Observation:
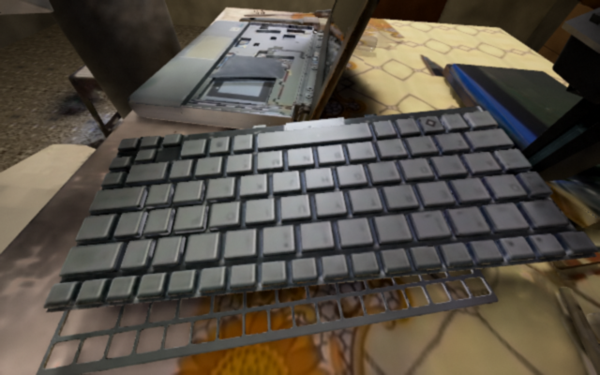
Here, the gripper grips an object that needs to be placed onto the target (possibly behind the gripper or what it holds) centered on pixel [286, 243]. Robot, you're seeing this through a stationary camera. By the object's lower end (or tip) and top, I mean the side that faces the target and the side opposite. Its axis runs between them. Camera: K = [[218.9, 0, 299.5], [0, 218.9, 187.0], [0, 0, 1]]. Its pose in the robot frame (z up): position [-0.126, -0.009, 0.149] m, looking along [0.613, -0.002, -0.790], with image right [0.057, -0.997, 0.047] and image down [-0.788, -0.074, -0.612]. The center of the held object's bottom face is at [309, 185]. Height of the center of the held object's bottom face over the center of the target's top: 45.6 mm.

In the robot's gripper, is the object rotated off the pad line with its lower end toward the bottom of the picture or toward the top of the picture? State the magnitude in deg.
Can't tell exactly from this view: somewhere between 23° up and 14° down. A closer look or another angle would help.
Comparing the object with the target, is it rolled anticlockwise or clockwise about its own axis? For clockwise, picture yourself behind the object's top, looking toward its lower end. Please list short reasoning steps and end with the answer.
Across its lower end, its midline runs from [95, 207] to [522, 164]
Matched to the target, that would run from [90, 218] to [514, 154]
So it's rolled about 3° clockwise
Answer: Clockwise
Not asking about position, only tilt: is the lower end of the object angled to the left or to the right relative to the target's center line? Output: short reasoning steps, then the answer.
Lower end at [309, 185]
10 mm back along its center line: [309, 176]
If it were straight, that would be at [311, 174]
The difference has a component of 1.6 px to the left
At about 1.8 px/mm, that's 1.6 / 1.8 = 0.9 mm
Its top leans asin(0.9 / 10) = 5° that way, so its lower end points to the right
Answer: Right
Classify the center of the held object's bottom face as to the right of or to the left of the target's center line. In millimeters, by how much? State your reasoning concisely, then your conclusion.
Lower end at [309, 185], target at [286, 243]
Gap along the axis ≈ 45.6 mm
Pushed straight on, it lands at [304, 222]
Its miss has a component of 16.9 px to the right
Scale that way ≈ 1.36 px/mm
Offset = 16.9 / 1.36 = 12.4 mm
Answer: Right, 12.4 mm
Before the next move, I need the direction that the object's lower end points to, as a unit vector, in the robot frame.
[0.12, -0.09, -0.99]
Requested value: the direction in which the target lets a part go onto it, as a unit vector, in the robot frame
[0.00, 0.00, -1.00]
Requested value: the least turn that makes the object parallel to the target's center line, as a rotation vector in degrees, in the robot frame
[5, 7, 0]
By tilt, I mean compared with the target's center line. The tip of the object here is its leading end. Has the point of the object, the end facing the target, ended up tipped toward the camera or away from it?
Away from it
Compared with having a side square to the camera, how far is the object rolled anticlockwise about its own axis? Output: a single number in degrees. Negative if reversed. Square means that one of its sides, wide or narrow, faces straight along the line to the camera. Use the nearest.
5
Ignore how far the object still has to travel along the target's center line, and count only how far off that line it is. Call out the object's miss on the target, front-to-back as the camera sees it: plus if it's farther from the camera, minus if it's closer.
+17.4 mm
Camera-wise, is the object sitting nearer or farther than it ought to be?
farther
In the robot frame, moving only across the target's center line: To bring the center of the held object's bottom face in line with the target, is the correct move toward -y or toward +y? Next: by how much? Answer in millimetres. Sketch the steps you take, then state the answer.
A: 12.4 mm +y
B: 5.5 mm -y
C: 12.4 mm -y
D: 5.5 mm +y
Move to the right ≈ -12.4 mm, along [0.00, -1.00, 0.00]
Move further from the camera ≈ -17.4 mm, along [1.00, 0.00, 0.00]
y: -12.4 × -1.0 + -17.4 × 0.0 = 12.4 mm
Answer: A
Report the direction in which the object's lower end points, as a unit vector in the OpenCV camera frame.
[0.05, 0.52, 0.85]
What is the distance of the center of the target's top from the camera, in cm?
16.0 cm
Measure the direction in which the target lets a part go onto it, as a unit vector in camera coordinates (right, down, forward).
[-0.05, 0.61, 0.79]
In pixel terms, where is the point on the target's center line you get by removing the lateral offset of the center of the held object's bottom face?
[286, 209]
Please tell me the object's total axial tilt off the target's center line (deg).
9°
